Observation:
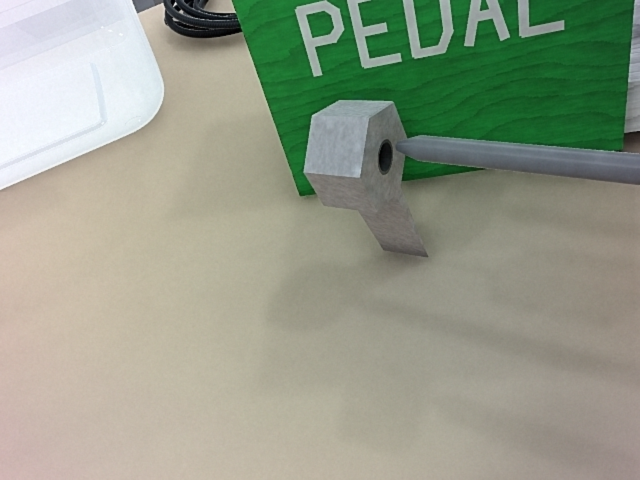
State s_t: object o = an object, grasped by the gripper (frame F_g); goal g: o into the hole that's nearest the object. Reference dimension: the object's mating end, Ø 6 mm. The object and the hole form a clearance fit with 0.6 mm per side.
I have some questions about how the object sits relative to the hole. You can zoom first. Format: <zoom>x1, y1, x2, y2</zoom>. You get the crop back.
<zoom>340, 30, 530, 220</zoom>
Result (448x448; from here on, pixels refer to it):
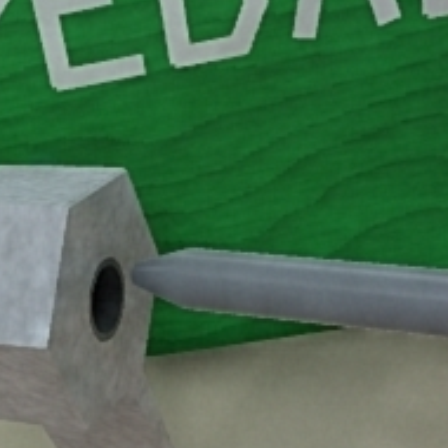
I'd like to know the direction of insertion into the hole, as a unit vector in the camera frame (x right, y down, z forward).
[-0.85, -0.14, 0.51]
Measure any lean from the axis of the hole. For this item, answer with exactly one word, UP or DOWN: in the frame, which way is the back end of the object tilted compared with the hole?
DOWN
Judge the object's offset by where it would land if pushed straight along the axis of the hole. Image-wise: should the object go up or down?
Down
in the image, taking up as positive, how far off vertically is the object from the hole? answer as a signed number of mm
+2.9 mm
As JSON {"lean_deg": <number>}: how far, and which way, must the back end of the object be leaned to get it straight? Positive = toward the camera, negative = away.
{"lean_deg": -3}
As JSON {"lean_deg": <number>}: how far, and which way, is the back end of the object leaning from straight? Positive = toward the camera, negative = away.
{"lean_deg": 3}
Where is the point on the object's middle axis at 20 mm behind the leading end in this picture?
(324, 291)
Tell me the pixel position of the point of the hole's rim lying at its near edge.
(92, 298)
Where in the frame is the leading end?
(134, 273)
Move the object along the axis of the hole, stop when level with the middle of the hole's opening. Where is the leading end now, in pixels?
(110, 271)
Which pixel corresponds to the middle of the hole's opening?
(107, 299)
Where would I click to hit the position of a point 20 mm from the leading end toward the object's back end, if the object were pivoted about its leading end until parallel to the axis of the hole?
(328, 285)
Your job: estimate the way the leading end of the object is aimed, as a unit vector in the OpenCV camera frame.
[-0.82, -0.17, 0.54]
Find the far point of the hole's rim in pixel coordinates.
(121, 300)
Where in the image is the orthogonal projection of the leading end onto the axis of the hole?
(130, 301)
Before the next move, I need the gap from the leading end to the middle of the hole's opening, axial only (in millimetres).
2.6
